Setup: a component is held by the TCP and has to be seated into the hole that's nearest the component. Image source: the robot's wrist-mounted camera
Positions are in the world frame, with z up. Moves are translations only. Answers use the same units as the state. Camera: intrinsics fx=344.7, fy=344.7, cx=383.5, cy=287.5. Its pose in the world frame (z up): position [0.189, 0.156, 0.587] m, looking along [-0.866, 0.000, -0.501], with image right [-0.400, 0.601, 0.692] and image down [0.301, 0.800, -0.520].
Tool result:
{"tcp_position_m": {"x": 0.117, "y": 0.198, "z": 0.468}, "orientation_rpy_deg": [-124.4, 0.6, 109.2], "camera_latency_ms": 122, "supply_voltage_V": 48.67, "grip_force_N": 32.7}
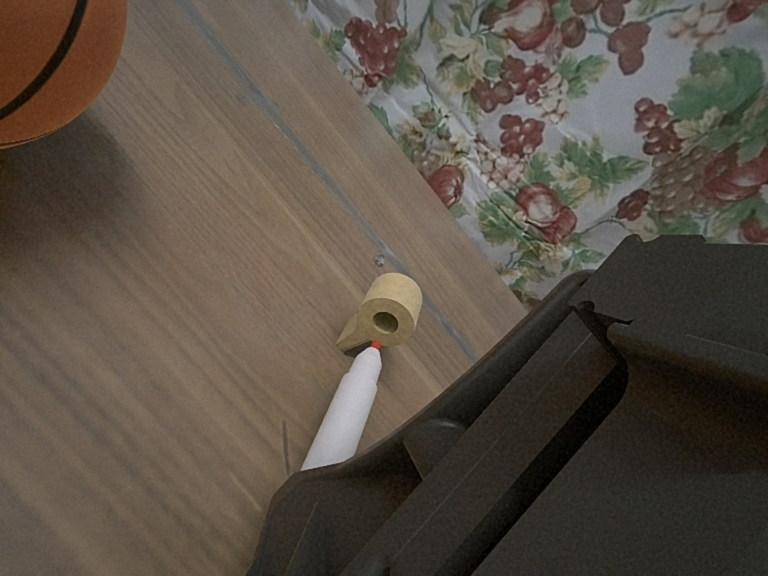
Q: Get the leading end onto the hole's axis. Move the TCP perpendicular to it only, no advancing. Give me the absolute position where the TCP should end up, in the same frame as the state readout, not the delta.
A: {"x": 0.117, "y": 0.197, "z": 0.470}
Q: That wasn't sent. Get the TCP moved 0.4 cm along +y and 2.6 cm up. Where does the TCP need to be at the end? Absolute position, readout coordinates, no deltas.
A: {"x": 0.117, "y": 0.202, "z": 0.494}
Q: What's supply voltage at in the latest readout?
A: 48.67 V
